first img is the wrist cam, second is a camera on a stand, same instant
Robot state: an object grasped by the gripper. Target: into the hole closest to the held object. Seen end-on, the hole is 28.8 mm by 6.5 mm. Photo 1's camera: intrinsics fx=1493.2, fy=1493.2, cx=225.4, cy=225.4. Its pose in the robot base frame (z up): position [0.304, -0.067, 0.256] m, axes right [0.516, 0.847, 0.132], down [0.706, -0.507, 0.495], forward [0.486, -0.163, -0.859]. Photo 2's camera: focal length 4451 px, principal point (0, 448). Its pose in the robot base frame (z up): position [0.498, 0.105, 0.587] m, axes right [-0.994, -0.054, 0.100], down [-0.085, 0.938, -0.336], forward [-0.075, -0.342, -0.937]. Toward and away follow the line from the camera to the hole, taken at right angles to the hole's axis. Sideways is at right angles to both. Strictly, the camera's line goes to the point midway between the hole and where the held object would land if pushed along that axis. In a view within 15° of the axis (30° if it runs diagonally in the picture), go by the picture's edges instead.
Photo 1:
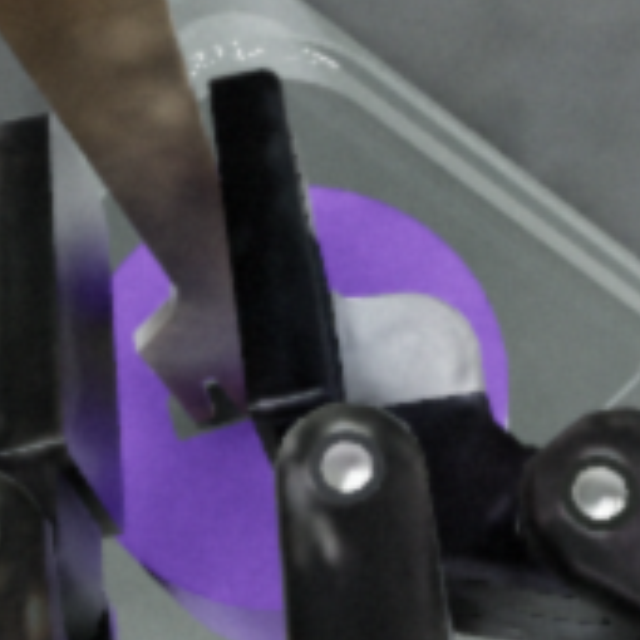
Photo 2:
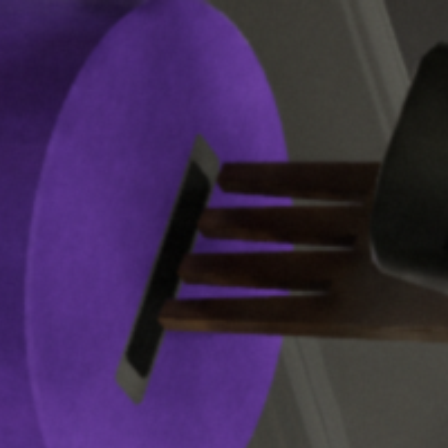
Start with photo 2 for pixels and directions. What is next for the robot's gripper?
Tilt the object's rear end 3° toward the bottom of the picture and 5° further from the camera, pivoting on its leading end. Turn it 7° anticlockwise, as seen from its rear end. Move the object 3 mm toward the bottom of the picture and 3 mm further from the camera. Then slide it straight in.
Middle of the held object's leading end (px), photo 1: (272, 398)
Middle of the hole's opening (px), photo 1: (281, 383)
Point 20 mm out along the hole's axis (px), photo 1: (262, 336)
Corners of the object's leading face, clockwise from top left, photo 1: (191, 403), (351, 374), (355, 393), (194, 423)
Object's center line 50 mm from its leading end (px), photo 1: (226, 304)
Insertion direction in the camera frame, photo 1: [0.17, 0.43, 0.89]
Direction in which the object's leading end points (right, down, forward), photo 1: [0.14, 0.33, 0.93]
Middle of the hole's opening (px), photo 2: (169, 269)
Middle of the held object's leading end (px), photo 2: (193, 245)
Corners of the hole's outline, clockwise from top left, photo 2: (192, 157), (212, 183), (145, 382), (124, 357)
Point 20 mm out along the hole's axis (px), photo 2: (310, 281)
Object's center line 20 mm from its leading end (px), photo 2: (329, 248)
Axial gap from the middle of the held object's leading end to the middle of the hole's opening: 5 mm
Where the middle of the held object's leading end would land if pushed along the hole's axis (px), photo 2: (161, 242)
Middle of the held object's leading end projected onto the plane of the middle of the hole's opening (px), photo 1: (277, 408)
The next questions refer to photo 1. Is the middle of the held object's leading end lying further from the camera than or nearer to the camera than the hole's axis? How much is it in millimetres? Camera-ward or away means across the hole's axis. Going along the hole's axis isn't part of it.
Nearer, 4 mm
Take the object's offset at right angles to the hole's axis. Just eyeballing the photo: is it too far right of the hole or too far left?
It's too far left.
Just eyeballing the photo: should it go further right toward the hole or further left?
It should go further right.
